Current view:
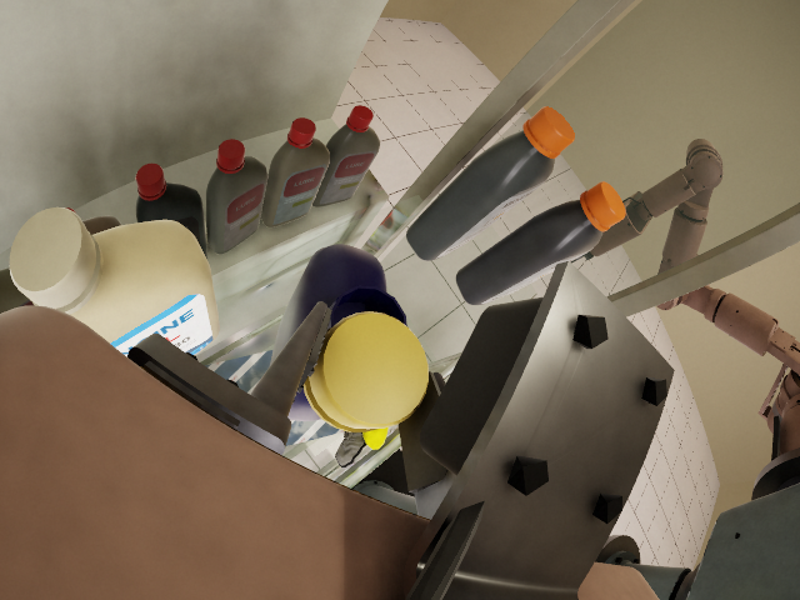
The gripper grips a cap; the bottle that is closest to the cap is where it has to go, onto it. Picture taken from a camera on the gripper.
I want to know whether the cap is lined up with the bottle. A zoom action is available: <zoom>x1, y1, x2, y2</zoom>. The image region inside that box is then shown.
<zoom>90, 230, 430, 570</zoom>
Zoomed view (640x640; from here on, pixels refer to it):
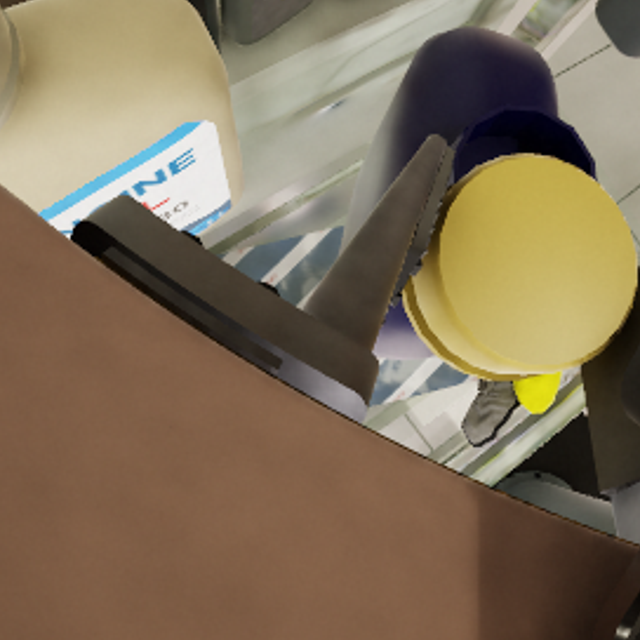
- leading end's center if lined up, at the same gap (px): [544, 164]
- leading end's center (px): [501, 277]
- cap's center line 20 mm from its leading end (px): [534, 263]
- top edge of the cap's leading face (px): [504, 179]
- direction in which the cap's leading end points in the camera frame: [-0.43, 0.34, 0.84]

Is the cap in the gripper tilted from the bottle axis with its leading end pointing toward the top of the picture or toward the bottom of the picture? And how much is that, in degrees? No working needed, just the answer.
0°
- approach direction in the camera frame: [-0.43, 0.33, 0.84]

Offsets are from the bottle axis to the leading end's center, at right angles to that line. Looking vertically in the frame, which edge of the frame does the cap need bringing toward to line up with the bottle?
The top edge
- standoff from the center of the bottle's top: 11.2 mm
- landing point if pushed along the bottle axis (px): [485, 284]
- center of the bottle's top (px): [528, 177]
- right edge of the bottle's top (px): [598, 187]
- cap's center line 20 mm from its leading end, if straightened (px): [534, 263]
